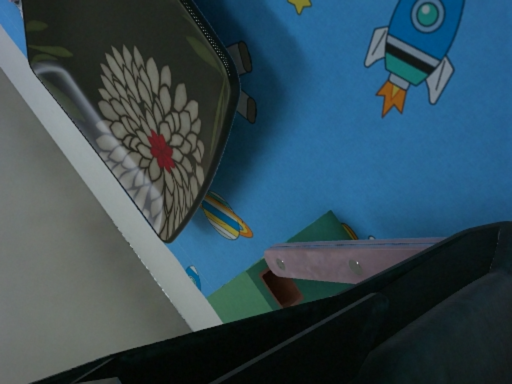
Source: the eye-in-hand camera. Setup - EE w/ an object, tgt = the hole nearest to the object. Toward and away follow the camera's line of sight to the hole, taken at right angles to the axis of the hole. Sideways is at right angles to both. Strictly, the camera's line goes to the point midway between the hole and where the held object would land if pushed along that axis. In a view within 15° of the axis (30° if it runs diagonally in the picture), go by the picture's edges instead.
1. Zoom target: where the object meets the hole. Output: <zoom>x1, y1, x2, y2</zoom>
<zoom>190, 220, 350, 380</zoom>
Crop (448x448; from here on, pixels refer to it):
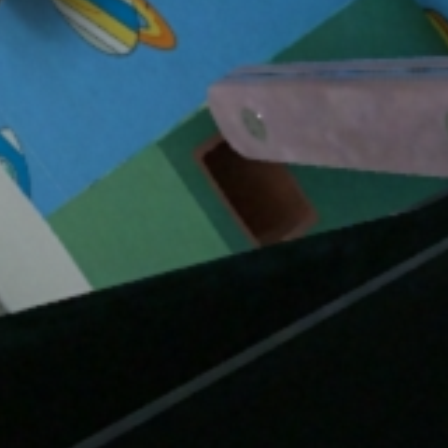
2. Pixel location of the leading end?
(230, 111)
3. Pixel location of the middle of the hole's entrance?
(256, 186)
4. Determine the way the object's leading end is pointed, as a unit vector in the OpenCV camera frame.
[-0.45, 0.12, 0.89]
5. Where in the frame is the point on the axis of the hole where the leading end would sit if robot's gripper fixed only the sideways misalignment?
(282, 172)
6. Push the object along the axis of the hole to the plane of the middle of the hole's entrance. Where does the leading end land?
(206, 127)
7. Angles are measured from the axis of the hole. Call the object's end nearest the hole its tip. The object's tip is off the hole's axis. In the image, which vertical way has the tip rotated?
Up
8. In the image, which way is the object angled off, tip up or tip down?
Tip up
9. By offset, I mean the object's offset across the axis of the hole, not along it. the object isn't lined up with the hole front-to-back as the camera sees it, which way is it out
forward, toward the camera
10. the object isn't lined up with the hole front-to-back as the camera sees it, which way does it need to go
back, away from the camera
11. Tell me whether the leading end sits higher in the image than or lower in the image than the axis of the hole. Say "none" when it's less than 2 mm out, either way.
higher
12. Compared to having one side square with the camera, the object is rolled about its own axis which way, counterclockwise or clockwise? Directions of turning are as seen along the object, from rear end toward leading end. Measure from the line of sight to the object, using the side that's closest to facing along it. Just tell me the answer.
counterclockwise
